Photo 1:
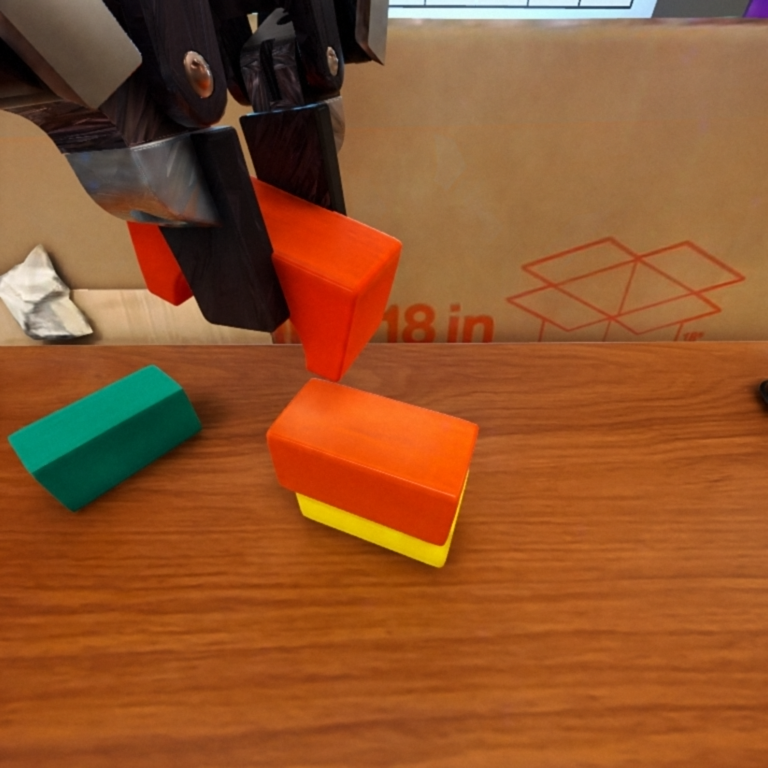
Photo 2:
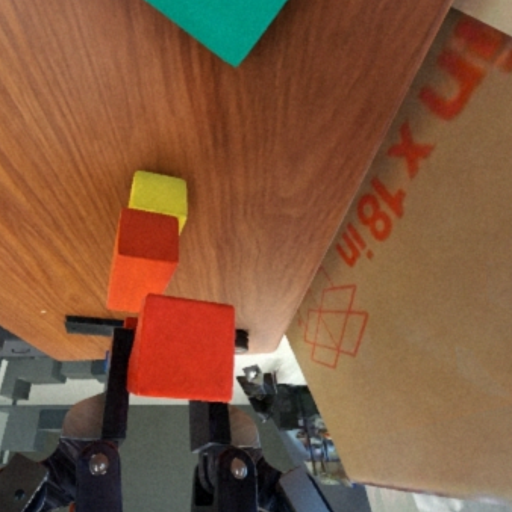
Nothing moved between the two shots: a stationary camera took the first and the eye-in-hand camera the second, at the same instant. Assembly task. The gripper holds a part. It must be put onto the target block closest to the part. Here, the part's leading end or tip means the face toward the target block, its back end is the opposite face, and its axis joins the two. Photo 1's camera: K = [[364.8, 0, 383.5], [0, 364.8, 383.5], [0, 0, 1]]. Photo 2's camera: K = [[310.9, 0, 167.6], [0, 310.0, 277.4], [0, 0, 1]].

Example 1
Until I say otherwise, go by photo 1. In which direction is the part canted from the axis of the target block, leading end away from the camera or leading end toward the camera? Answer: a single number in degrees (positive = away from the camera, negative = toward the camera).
9

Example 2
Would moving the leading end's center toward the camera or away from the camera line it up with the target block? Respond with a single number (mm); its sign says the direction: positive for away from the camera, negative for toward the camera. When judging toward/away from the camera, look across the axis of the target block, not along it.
-26.6

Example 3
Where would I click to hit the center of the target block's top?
(374, 427)

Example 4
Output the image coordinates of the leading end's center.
(270, 311)

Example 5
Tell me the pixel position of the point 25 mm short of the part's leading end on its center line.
(271, 230)

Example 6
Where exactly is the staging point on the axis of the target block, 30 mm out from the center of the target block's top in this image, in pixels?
(372, 348)

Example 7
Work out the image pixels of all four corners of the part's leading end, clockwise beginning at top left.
(145, 293), (217, 252), (380, 327), (337, 386)

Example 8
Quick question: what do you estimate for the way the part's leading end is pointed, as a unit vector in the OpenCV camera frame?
[-0.23, 0.64, 0.73]

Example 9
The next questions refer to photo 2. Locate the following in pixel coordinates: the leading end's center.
(169, 313)

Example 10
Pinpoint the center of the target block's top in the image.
(138, 290)

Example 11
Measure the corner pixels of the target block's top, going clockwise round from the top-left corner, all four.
(116, 255), (180, 264), (153, 315), (105, 310)

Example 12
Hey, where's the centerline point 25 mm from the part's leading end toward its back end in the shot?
(163, 379)

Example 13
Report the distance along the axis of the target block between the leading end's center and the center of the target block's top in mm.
27.7 mm

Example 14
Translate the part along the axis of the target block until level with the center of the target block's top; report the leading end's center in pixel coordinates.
(169, 255)

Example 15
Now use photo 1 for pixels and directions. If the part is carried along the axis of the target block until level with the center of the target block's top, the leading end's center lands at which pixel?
(286, 381)

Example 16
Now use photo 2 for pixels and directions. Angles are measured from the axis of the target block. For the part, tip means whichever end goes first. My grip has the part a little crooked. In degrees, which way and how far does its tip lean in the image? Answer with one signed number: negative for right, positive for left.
-3°
